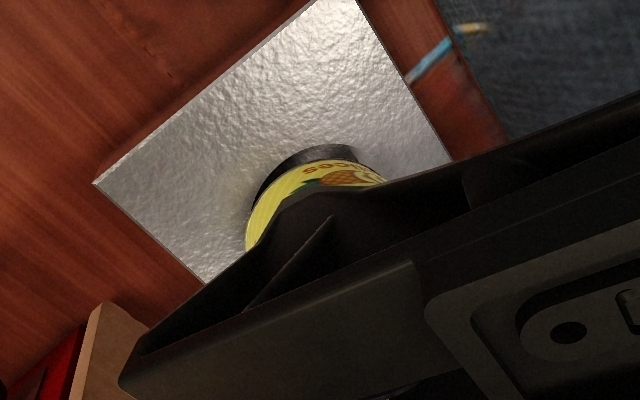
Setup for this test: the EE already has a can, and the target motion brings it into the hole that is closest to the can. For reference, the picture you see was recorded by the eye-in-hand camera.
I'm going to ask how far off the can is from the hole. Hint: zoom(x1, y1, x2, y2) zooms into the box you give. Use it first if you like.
zoom(160, 70, 450, 360)
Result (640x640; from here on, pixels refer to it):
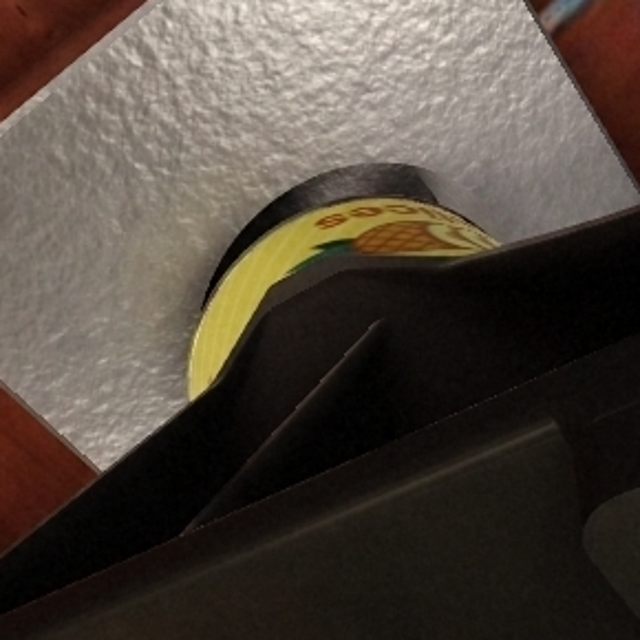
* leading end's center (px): [366, 368]
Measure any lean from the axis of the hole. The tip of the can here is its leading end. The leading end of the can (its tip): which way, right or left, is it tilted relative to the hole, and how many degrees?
Right, 3.3°
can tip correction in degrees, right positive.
-3.3
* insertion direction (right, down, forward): [-0.34, -0.29, 0.90]
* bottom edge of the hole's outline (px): [370, 491]
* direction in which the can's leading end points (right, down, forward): [-0.28, -0.32, 0.91]
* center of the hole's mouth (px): [371, 334]
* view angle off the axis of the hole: 28.9 deg
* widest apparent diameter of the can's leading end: 360 px
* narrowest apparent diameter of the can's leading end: 314 px
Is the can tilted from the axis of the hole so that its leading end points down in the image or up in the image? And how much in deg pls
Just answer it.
up, 1.5 deg
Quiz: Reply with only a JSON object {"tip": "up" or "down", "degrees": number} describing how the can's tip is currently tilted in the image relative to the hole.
{"tip": "up", "degrees": 1.5}
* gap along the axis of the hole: 8.2 mm
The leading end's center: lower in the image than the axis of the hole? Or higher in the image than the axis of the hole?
lower
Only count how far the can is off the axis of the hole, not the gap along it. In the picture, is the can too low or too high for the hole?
It's too low in the picture.
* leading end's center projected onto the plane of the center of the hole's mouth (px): [351, 353]
